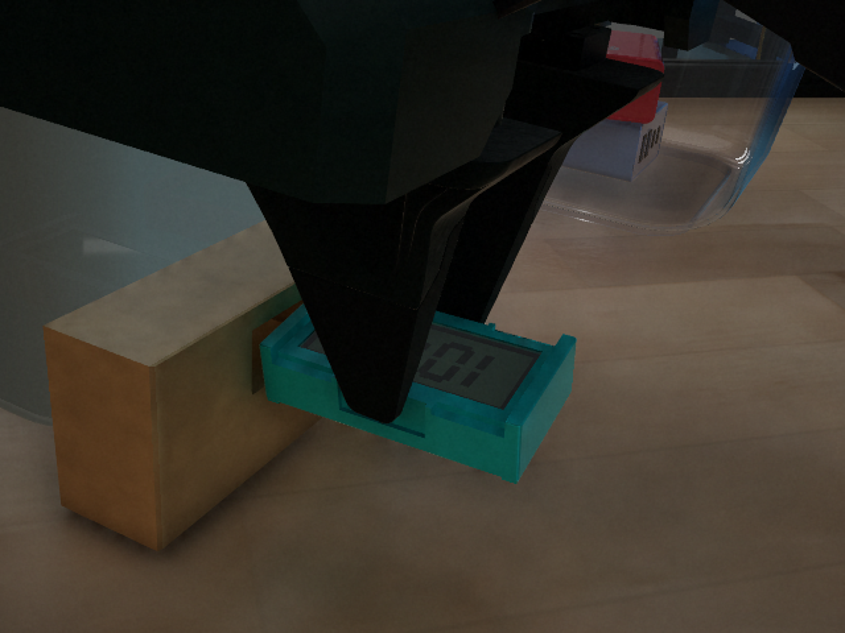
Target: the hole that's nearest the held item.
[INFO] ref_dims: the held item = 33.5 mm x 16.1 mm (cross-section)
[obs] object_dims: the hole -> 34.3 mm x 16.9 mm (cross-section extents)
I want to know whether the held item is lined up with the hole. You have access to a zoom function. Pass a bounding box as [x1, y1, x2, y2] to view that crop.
[210, 170, 660, 620]
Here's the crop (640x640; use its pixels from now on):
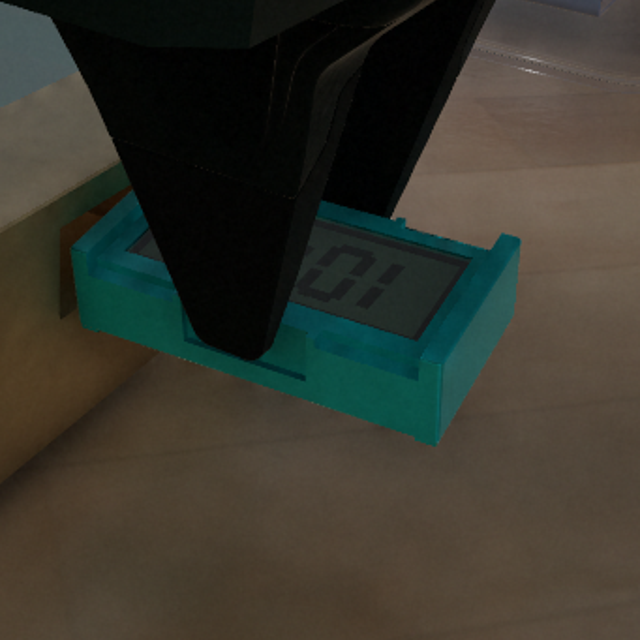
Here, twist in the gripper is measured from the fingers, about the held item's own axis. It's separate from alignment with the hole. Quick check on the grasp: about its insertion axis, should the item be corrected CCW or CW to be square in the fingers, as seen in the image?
CW
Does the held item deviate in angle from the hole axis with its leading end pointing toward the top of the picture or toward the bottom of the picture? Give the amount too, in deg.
2° down
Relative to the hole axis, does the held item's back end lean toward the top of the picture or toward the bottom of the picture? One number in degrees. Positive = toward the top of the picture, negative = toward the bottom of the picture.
2
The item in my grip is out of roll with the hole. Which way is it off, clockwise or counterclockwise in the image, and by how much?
Counterclockwise, by 10°.
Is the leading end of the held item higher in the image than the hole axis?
yes
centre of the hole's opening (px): (121, 234)
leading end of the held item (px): (130, 233)
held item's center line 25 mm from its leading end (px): (262, 273)
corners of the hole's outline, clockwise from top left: (59, 228), (178, 155), (173, 239), (59, 321)
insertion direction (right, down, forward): [-0.88, -0.28, 0.38]
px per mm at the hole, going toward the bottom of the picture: 6.0
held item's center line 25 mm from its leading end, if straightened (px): (260, 278)
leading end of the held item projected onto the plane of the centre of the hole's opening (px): (121, 230)
